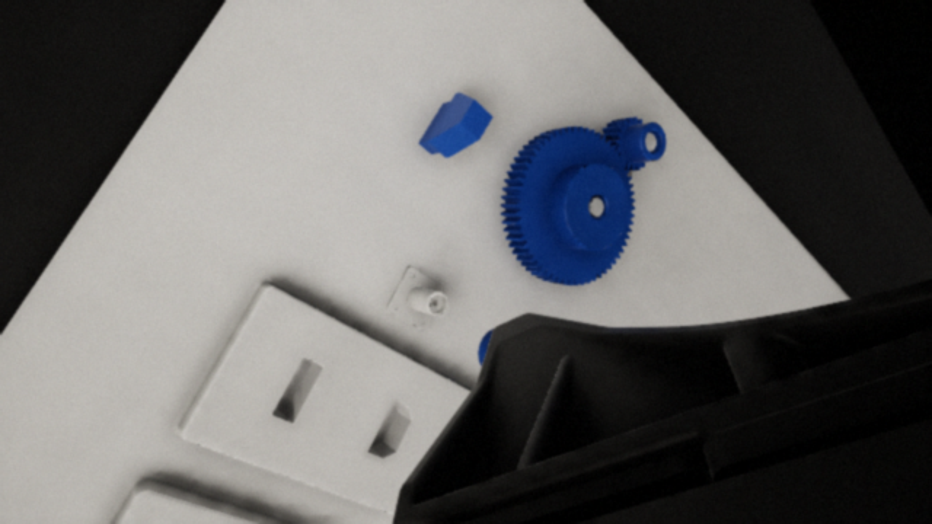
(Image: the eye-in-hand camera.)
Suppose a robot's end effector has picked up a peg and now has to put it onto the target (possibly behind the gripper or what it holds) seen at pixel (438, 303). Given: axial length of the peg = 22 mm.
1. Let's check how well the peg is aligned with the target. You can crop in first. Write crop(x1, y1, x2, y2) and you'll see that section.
crop(400, 240, 550, 390)
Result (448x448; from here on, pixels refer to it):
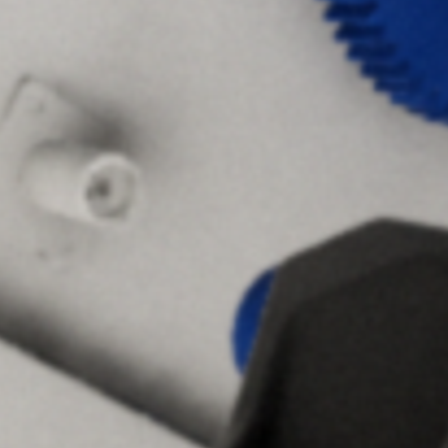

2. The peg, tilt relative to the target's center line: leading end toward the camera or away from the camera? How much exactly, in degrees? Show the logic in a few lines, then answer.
If it were straight, the peg would be seen about 37° from end-on
It's seen about 38° from end-on
Its rear end leans 38 - 37 = 1° away from the camera, so its leading end points toward the camera
Answer: toward, 1°

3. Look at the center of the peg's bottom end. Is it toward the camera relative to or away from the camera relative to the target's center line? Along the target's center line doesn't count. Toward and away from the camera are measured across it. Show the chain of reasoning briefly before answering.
Leading end at (288, 331), target at (112, 190)
Gap along the axis ≈ 32.2 mm
Pushed straight on, it lands at (125, 275)
Its miss has a component of 36.5 px away from the camera
Scale that way ≈ 7.61 px/mm
Offset = 36.5 / 7.61 = 4.8 mm
Answer: away

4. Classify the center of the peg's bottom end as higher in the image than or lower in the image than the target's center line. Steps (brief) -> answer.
Leading end at (288, 331), target at (112, 190)
Gap along the axis ≈ 32.2 mm
Pushed straight on, it lands at (125, 275)
Its miss has a component of 78.2 px down in the image
Scale that way ≈ 8.93 px/mm
Offset = 78.2 / 8.93 = 8.8 mm
Answer: lower

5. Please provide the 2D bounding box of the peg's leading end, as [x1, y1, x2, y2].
[228, 259, 345, 403]

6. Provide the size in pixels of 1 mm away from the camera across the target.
7.7

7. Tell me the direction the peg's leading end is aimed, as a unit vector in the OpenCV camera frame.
[-0.55, -0.04, 0.83]
